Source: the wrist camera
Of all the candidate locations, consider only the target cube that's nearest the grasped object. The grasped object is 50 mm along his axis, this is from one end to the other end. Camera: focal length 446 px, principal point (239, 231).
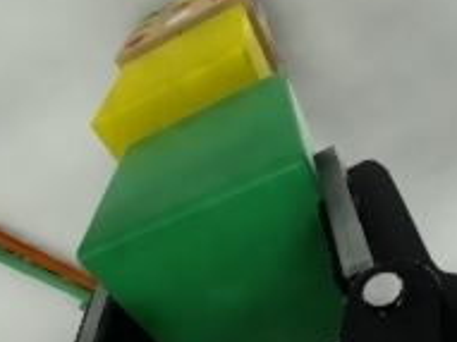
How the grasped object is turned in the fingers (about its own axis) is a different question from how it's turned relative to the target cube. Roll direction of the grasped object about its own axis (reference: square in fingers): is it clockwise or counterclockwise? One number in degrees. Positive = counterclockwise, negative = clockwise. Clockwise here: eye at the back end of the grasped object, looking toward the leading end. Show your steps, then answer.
Across its leading end, its midline runs from (169, 208) to (316, 145)
Square in the fingers, that would run from (173, 213) to (313, 139)
So it's rolled about 5° clockwise
So: -5

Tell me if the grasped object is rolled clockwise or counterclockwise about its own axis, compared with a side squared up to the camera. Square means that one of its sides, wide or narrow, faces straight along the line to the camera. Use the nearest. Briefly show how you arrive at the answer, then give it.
Across its leading end, its midline runs from (169, 208) to (316, 145)
Square to the camera, that would run from (158, 178) to (320, 179)
So it's rolled about 27° counterclockwise
So: Counterclockwise

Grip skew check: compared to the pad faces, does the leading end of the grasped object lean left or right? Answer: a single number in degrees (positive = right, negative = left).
-2

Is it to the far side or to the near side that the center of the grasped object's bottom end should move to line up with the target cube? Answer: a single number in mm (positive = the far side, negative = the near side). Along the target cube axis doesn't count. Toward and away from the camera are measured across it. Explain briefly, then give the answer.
Leading end at (239, 178), target cube at (205, 160)
Gap along the axis ≈ 4.8 mm
Pushed straight on, it lands at (239, 170)
Its miss has a component of 8.6 px to the far side
Scale that way ≈ 2.85 px/mm
Offset = 8.6 / 2.85 = 3.0 mm
So: -3.0

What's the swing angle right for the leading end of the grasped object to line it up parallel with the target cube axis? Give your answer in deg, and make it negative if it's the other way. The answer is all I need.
-1

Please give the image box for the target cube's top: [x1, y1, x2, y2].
[86, 45, 310, 243]

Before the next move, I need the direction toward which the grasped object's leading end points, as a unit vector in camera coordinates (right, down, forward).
[0.00, -0.59, 0.81]

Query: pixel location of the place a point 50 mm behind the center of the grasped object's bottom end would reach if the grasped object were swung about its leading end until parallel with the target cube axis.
(241, 305)

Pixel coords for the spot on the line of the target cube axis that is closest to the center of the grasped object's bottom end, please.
(204, 168)

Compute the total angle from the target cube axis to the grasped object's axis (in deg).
3°
